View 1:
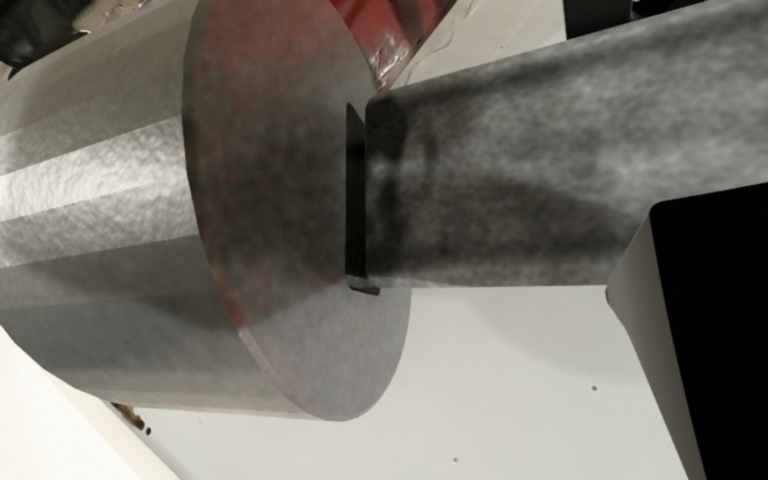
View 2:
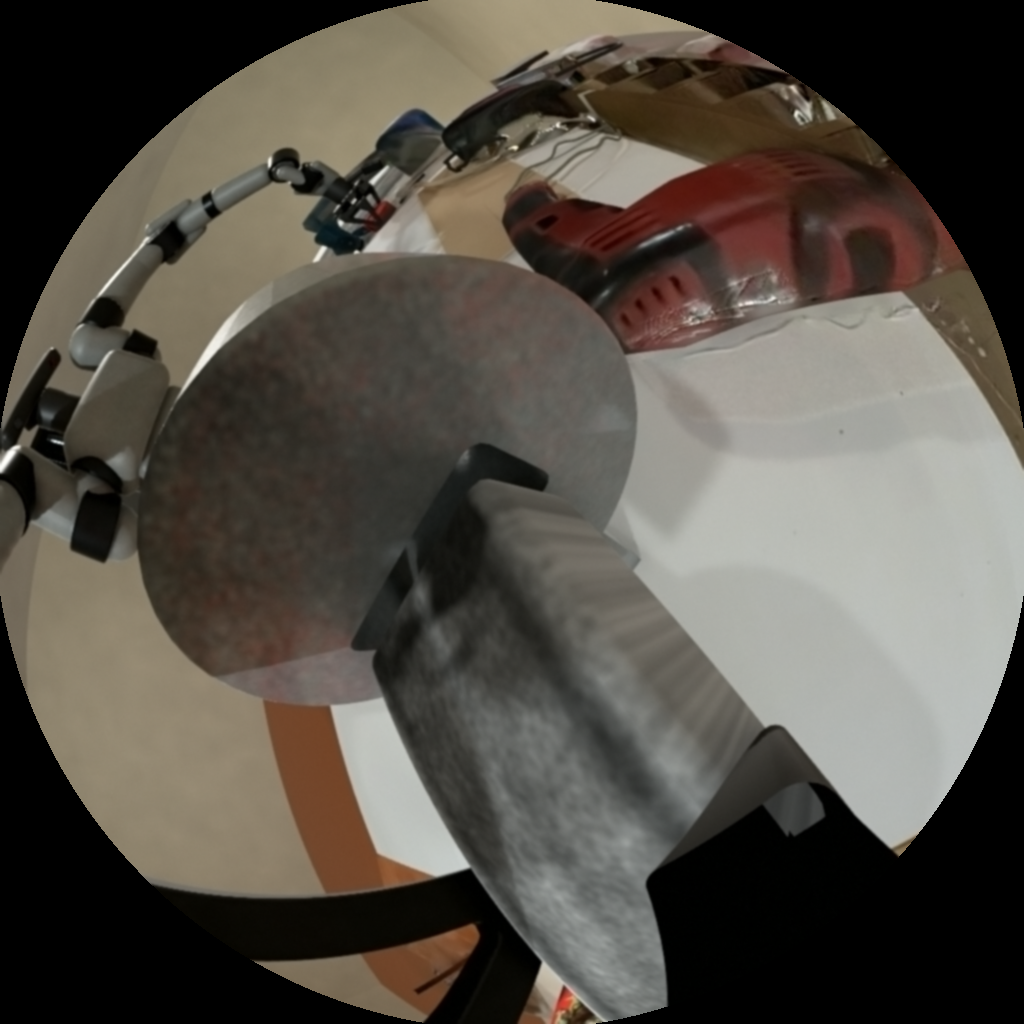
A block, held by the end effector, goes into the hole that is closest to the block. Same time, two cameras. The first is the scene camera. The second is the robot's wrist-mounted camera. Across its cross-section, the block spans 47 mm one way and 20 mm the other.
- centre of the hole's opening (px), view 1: x=364, y=200
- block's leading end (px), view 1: x=378, y=197
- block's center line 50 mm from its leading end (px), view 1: x=610, y=164
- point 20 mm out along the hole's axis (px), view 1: x=439, y=187
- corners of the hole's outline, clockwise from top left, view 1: x=346, y=96, x=376, y=143, x=380, y=297, x=345, y=288
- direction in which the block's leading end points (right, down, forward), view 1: [-0.92, 0.08, 0.38]
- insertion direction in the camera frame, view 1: [-0.94, 0.12, 0.31]
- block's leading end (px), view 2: x=452, y=585
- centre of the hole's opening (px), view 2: x=443, y=569
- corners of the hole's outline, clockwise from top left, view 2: x=474, y=436, x=554, y=475, x=428, y=645, x=346, y=652
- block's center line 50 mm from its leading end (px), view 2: x=619, y=845
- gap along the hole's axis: 4 mm
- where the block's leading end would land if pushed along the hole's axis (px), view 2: x=441, y=569
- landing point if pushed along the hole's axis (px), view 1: x=363, y=199

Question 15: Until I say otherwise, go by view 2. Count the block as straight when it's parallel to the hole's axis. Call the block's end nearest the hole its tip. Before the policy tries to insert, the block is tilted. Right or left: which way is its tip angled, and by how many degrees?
Right, 5 degrees

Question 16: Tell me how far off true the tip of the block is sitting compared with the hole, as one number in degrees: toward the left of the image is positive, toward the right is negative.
-5°

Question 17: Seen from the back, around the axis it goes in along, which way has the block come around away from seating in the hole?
Counterclockwise

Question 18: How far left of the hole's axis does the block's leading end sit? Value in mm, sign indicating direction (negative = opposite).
0

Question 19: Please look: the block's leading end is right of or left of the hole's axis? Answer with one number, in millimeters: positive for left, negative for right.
0

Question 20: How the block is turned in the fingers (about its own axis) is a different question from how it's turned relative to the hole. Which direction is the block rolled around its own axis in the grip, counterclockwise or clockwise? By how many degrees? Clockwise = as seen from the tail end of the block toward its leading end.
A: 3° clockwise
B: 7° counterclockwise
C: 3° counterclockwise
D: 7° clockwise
B

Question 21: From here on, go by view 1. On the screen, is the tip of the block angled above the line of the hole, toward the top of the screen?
Yes

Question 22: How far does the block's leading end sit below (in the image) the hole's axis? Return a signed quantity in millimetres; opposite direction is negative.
0

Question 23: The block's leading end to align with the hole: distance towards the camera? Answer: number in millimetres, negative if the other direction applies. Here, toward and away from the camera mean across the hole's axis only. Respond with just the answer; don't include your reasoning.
0
